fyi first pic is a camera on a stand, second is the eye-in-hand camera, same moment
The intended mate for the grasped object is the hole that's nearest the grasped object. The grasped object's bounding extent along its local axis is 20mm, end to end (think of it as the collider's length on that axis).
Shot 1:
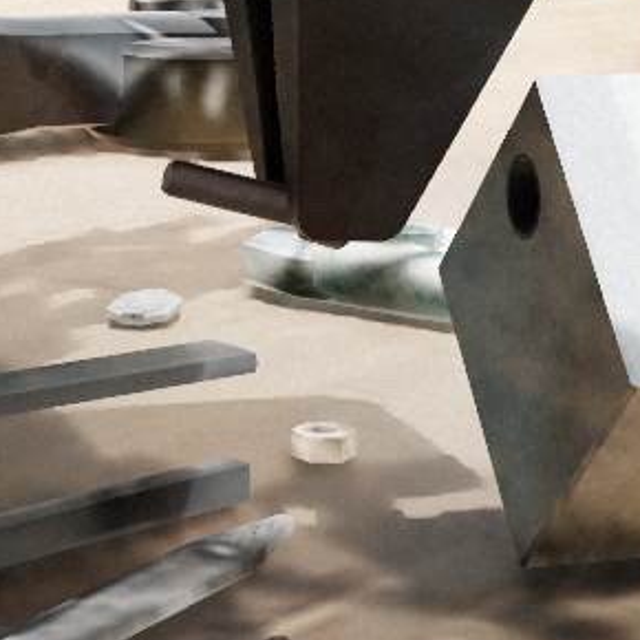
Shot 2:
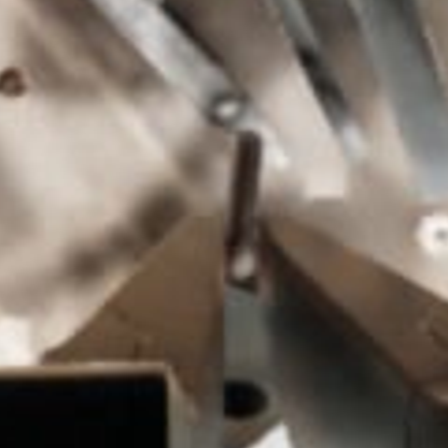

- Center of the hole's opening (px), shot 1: (523, 196)
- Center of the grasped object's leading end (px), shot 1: (348, 220)
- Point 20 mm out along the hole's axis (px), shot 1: (346, 203)
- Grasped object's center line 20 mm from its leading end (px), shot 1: (168, 177)
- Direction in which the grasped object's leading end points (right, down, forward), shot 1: [0.91, 0.25, 0.34]
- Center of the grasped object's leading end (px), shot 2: (234, 264)
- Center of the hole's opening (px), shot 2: (235, 399)
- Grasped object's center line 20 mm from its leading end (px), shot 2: (248, 137)
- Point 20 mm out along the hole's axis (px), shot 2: (236, 267)
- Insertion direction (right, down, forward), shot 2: [0.02, 0.96, 0.28]
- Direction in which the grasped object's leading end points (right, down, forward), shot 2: [-0.04, 0.86, 0.51]
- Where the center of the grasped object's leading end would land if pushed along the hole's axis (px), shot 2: (233, 391)
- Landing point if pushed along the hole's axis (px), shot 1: (522, 213)

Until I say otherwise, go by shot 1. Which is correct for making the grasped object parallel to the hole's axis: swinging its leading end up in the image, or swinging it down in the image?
Up

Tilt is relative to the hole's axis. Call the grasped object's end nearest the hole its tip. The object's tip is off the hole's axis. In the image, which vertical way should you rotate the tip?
Up

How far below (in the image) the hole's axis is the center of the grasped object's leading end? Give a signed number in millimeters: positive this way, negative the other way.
1.7

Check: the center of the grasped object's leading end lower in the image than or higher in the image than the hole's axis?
Lower
